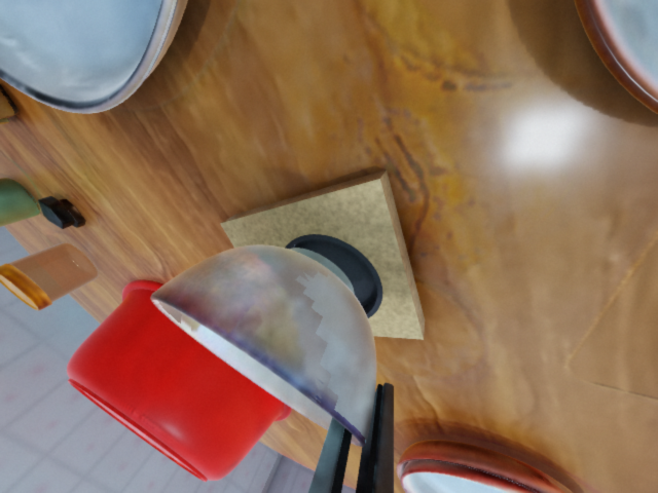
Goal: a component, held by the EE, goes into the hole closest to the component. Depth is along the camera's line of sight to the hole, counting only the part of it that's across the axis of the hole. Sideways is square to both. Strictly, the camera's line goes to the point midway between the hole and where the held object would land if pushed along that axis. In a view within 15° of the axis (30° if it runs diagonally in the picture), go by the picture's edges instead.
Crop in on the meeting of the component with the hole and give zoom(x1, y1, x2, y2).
zoom(200, 80, 520, 400)
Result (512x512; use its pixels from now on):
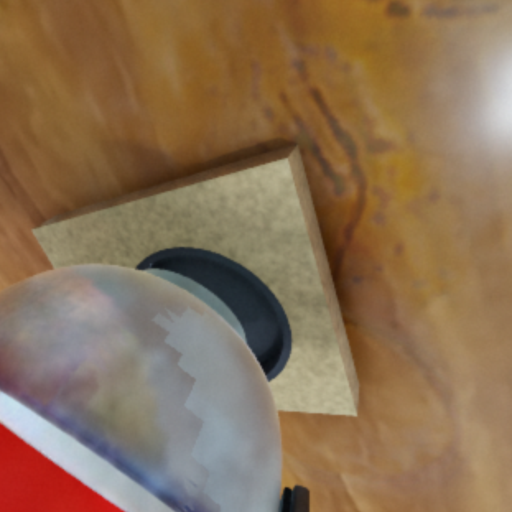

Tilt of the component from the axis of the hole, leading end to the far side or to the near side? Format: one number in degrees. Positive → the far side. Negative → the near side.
-14

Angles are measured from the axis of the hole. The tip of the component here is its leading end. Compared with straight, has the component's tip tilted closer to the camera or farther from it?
Closer to the camera.

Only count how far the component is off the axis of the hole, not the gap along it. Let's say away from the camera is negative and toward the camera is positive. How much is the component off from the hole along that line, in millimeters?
+26.6 mm

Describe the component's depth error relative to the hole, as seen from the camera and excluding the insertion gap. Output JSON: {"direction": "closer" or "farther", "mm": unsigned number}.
{"direction": "closer", "mm": 26.6}

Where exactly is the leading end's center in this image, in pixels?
(185, 318)

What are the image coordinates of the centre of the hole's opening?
(203, 325)

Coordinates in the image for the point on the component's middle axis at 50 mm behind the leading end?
(109, 431)

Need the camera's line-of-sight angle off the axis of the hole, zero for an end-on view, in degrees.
47 degrees

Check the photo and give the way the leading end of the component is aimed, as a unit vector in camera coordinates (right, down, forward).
[0.47, -0.65, 0.60]

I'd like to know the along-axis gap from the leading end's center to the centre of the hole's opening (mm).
26.9 mm
